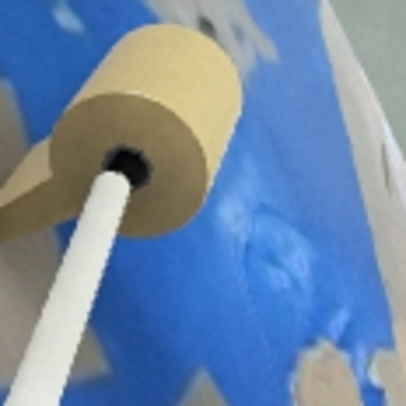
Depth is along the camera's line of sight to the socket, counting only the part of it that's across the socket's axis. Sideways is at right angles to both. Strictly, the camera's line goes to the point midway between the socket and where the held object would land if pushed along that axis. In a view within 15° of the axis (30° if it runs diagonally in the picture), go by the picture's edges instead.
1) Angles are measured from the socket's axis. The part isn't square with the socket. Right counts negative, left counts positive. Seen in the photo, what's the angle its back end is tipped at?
-6°
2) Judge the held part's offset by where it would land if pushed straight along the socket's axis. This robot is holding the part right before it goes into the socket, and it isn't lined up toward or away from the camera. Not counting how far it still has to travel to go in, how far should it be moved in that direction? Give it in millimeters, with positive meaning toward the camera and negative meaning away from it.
-2 mm
